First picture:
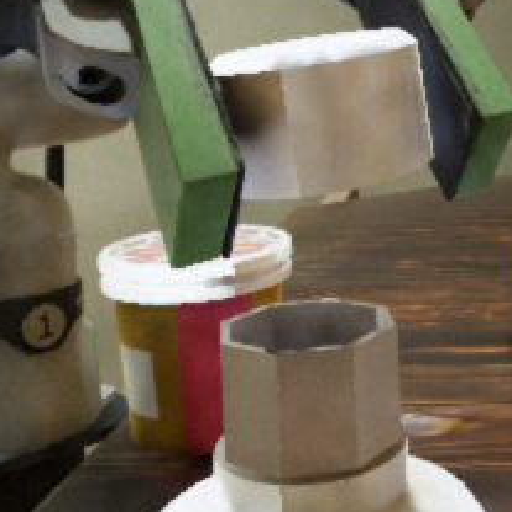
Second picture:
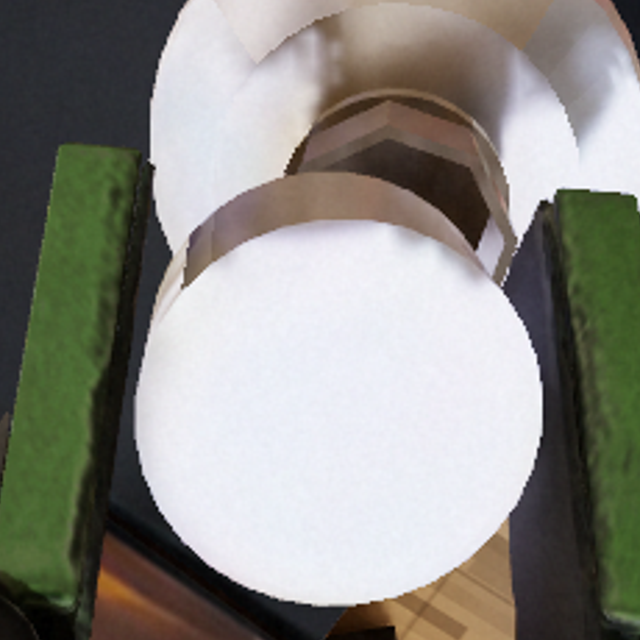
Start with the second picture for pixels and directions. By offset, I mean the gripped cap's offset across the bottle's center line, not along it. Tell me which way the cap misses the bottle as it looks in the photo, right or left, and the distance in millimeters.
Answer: Left, 6.0 millimeters
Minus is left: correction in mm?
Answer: 6.0 mm
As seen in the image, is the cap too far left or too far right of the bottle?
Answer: Too far left
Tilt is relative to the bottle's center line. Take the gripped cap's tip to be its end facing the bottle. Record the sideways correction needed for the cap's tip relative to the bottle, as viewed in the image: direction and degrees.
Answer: Right, 7°
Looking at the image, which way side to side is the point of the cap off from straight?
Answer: Left
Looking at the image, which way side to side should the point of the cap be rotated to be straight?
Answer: Right
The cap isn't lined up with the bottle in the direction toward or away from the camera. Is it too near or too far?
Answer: Too far
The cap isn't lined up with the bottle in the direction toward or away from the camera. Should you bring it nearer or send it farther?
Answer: Nearer
